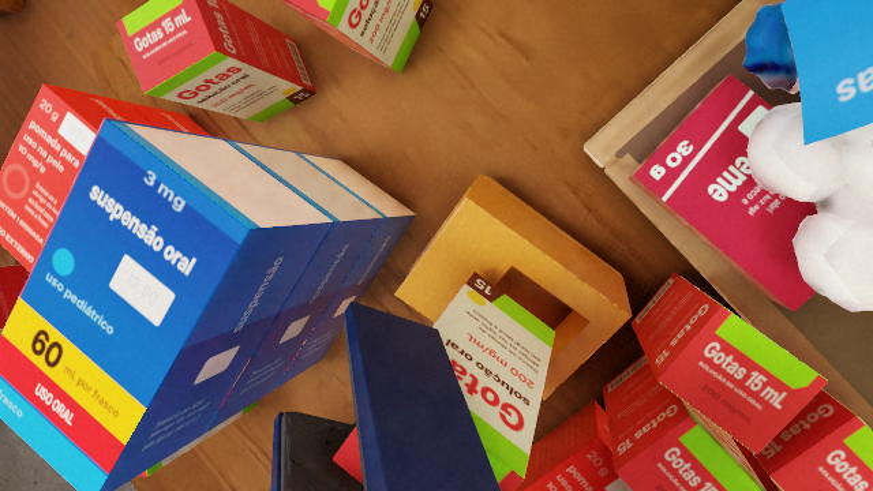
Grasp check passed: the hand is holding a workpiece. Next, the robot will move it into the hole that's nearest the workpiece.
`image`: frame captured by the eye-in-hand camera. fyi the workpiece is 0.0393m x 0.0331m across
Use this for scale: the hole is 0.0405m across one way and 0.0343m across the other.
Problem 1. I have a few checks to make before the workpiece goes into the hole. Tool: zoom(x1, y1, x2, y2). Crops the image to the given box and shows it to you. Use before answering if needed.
zoom(360, 190, 620, 450)
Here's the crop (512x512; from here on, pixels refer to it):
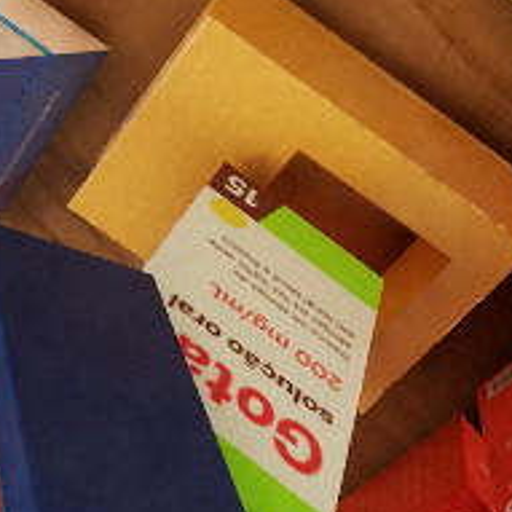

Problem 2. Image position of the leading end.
(257, 276)

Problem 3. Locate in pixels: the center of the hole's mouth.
(326, 258)

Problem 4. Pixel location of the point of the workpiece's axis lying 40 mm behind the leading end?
(210, 370)

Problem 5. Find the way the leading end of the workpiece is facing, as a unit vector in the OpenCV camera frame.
[0.29, -0.25, 0.92]

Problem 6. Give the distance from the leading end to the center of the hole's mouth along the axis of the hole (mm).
15.9 mm

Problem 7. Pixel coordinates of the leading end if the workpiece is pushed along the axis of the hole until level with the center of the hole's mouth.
(266, 239)

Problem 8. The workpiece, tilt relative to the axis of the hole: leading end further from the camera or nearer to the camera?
further

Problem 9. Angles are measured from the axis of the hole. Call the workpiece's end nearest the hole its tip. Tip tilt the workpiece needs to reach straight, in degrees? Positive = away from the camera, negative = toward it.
-7°

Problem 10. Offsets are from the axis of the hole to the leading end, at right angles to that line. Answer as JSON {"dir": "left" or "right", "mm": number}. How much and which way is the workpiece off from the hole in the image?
{"dir": "left", "mm": 13.4}

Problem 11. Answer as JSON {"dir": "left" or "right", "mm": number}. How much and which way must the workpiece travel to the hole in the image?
{"dir": "right", "mm": 13.4}

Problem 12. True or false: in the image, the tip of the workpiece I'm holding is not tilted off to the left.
True

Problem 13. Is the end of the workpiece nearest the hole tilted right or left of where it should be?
right

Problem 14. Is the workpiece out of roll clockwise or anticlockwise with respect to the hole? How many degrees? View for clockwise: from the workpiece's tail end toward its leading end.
anticlockwise, 2 degrees

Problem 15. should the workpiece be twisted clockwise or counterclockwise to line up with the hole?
clockwise

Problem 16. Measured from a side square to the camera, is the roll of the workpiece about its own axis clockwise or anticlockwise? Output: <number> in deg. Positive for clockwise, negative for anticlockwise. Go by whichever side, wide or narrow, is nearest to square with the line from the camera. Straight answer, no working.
11

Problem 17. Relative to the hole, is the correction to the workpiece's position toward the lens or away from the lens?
Away from the lens
